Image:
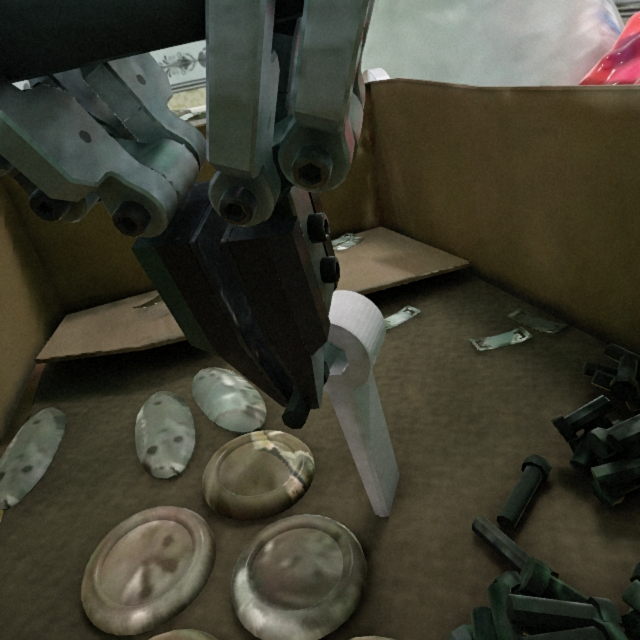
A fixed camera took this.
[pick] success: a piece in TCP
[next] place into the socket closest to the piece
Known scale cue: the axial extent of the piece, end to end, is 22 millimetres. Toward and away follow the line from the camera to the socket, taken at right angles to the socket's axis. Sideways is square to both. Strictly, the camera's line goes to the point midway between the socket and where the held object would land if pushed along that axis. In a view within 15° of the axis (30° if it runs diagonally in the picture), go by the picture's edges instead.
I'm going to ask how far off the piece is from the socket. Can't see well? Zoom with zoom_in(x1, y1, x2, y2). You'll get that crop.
zoom_in(250, 300, 380, 430)
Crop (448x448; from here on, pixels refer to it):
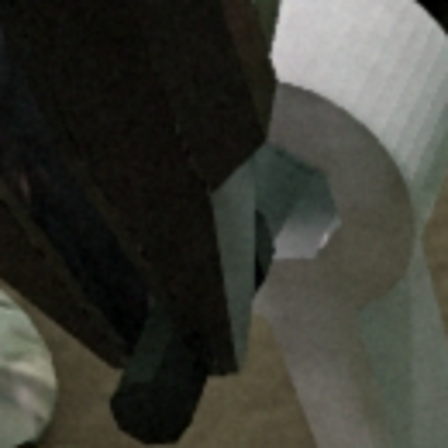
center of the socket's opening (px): [271, 203]
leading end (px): [220, 238]
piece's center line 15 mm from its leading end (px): [173, 355]
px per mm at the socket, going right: 12.0
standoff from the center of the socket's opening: 0.70 cm
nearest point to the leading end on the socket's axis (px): [244, 252]
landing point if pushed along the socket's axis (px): [248, 190]
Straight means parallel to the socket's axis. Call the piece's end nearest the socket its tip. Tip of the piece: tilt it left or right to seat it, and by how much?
Right by 5°
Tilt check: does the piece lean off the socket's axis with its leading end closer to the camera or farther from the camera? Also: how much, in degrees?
4° farther
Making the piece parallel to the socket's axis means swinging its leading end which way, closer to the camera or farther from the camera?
closer
